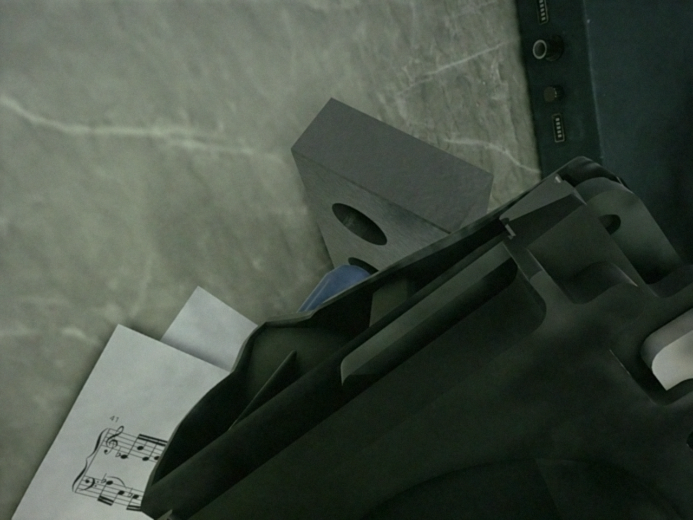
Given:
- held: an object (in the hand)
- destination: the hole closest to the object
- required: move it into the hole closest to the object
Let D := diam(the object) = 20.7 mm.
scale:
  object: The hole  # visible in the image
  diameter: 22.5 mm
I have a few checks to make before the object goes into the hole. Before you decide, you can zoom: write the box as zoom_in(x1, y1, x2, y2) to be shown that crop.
zoom_in(310, 180, 480, 350)
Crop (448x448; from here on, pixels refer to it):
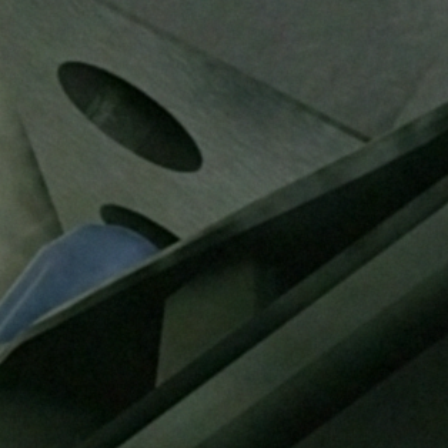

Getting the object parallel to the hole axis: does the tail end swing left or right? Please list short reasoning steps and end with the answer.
Leading end at (142, 252)
10 mm back along its center line: (96, 313)
If it were straight, that would be at (98, 315)
The difference has a component of 2.8 px left
At about 8.05 px/mm, that's 2.8 / 8.05 = 0.3 mm
Its tail end leans asin(0.3 / 10) = 2° that way, so its leading end points right
Answer: right

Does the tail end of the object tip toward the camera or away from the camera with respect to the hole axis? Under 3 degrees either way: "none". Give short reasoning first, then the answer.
If it were straight, the object would be seen about 75° from end-on
It's seen about 73° from end-on
Its tail end leans 75 - 73 = 2° toward the camera, so its leading end points away from the camera
Answer: none
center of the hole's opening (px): (129, 118)
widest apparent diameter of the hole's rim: 175 px
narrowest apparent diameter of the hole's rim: 57 px
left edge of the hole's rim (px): (57, 67)

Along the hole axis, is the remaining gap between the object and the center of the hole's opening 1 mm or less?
no
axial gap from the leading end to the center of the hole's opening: 13.8 mm
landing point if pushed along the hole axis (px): (201, 166)
